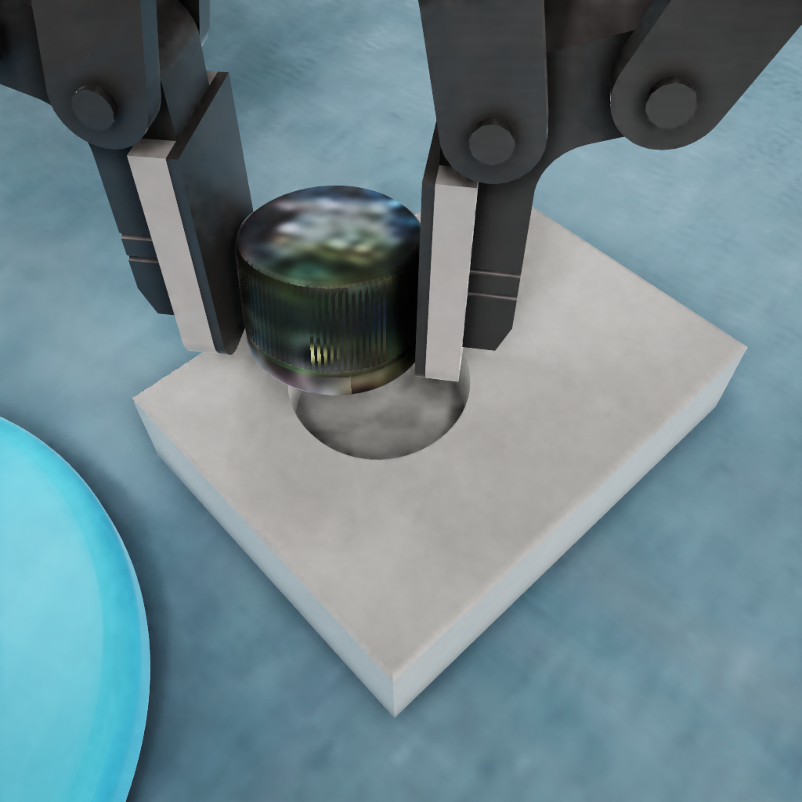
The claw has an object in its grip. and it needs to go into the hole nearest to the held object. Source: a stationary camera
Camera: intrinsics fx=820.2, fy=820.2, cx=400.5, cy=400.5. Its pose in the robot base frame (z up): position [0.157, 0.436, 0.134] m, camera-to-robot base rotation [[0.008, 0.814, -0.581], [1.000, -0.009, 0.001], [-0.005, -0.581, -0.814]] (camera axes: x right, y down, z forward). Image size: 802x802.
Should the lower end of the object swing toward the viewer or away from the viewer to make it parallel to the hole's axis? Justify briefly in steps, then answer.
If it were straight, the object would be seen about 40° from end-on
It's seen about 52° from end-on
Its upper end leans 52 - 40 = 12° away from the viewer, so its lower end points toward the viewer
=> Away

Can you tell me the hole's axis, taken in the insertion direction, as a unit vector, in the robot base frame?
[0.00, 0.00, -1.00]

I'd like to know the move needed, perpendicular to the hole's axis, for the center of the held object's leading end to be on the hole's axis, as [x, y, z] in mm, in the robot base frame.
[1.2, 6.7, 0.0]

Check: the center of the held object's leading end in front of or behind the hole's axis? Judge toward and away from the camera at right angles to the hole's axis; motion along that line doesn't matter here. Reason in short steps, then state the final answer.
Lower end at [336, 336], hole at [378, 378]
Gap along the axis ≈ 10.0 mm
Pushed straight in, it lands at [340, 373]
Its miss has a component of 7.9 px away from the viewer
Scale that way ≈ 4.52 px/mm
Offset = 7.9 / 4.52 = 1.7 mm
=> Behind

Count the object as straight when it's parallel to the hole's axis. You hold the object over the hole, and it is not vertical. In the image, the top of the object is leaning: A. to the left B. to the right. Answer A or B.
B

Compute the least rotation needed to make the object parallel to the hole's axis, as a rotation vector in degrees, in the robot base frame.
[2, 12, 0]

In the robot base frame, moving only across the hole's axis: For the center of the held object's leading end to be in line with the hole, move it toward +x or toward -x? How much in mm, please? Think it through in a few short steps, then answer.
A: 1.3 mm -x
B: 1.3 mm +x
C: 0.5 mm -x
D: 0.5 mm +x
Move to the right ≈ 6.6 mm, along [-0.08, 1.00, 0.00]
Move away from the viewer ≈ -1.8 mm, along [-1.00, -0.08, 0.00]
x: 6.6 × -0.08 + -1.8 × -1.0 = 1.3 mm
=> B

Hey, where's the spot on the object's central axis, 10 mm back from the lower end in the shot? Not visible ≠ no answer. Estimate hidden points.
[334, 286]

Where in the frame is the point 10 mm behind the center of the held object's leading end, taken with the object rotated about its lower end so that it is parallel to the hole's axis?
[332, 295]
